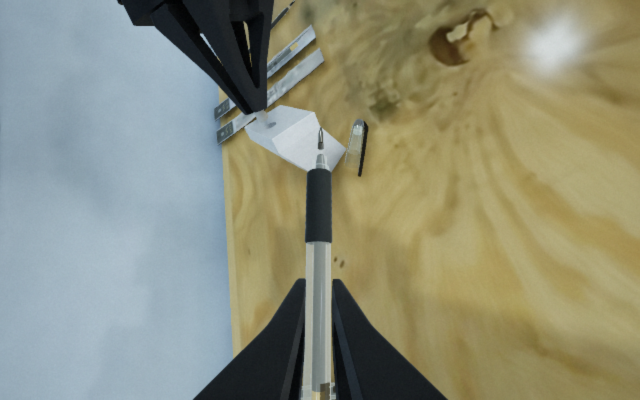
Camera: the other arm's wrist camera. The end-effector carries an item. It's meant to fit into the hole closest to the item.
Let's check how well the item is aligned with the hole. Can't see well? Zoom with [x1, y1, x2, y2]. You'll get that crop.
[210, 80, 310, 180]
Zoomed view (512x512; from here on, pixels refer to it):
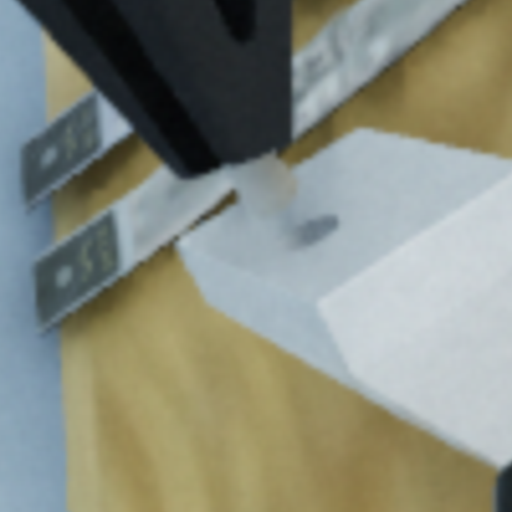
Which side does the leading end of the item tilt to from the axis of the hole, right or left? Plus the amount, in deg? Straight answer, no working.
Right, 10°
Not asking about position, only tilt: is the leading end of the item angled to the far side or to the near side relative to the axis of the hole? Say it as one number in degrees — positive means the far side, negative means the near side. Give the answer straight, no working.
+12
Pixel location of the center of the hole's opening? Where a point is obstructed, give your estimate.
(308, 233)
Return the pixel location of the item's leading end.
(274, 196)
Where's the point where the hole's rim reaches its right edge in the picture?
(339, 218)
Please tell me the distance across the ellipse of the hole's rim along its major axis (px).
68 px
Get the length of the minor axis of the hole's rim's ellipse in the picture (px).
23 px
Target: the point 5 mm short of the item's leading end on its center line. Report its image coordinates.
(255, 172)
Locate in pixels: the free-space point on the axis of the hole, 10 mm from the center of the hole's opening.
(279, 175)
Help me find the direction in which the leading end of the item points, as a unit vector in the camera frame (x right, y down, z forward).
[0.43, 0.52, 0.74]
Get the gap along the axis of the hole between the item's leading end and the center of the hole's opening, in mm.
7.3 mm
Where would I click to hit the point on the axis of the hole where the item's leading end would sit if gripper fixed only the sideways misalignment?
(287, 191)
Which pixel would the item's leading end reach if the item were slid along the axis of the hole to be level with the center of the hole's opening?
(296, 239)
